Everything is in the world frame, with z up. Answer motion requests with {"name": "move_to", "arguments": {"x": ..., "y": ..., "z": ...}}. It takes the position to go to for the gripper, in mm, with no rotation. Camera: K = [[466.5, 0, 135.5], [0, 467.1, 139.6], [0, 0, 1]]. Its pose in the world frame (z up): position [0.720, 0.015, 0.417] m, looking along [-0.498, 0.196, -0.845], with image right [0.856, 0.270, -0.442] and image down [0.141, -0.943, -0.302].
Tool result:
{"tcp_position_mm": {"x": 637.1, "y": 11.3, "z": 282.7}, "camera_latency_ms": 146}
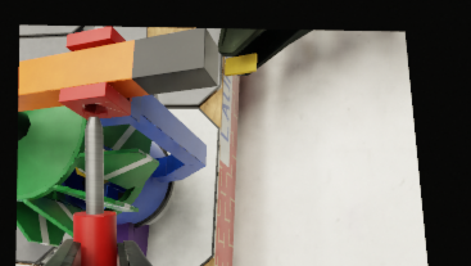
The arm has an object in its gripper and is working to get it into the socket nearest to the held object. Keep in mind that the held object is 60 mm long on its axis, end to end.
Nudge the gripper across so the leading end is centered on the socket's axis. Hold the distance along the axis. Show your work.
Now at {"x": 637.1, "y": 11.3, "z": 282.7}
Move by {"x": -1.4, "y": -0.3, "z": -2.4}
x: 637.1 - 1.4 = 635.7
y: 11.3 - 0.3 = 11.0
z: 282.7 - 2.4 = 280.3
=> {"name": "move_to", "arguments": {"x": 635.7, "y": 11.0, "z": 280.3}}
